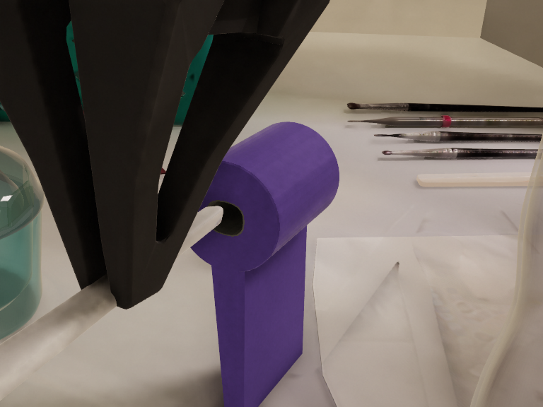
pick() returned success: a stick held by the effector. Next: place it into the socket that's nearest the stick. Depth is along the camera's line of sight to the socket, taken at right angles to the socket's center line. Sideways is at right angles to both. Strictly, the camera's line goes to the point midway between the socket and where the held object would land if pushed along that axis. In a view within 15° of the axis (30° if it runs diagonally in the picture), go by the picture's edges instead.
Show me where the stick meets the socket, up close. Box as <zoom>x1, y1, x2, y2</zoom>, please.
<zoom>190, 150, 300, 260</zoom>
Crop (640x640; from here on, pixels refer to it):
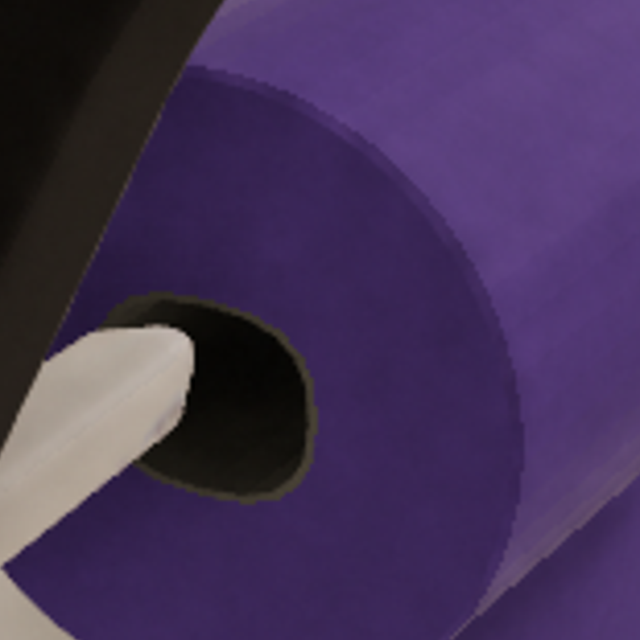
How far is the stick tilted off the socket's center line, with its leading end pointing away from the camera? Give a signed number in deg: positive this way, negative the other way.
-1
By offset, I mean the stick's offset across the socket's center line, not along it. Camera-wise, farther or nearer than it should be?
Nearer
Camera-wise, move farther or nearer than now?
Farther
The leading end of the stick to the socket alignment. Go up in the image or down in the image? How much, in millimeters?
2.6 mm down
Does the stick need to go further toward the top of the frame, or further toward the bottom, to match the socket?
Further toward the bottom
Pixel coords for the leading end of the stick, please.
[170, 351]
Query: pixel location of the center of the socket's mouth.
[204, 398]
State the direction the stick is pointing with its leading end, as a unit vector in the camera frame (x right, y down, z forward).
[0.43, -0.35, 0.83]
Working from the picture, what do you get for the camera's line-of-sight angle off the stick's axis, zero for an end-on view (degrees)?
37
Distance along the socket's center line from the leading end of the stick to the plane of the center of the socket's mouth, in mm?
9.7 mm
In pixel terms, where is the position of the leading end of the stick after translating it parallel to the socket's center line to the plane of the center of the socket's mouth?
[270, 284]
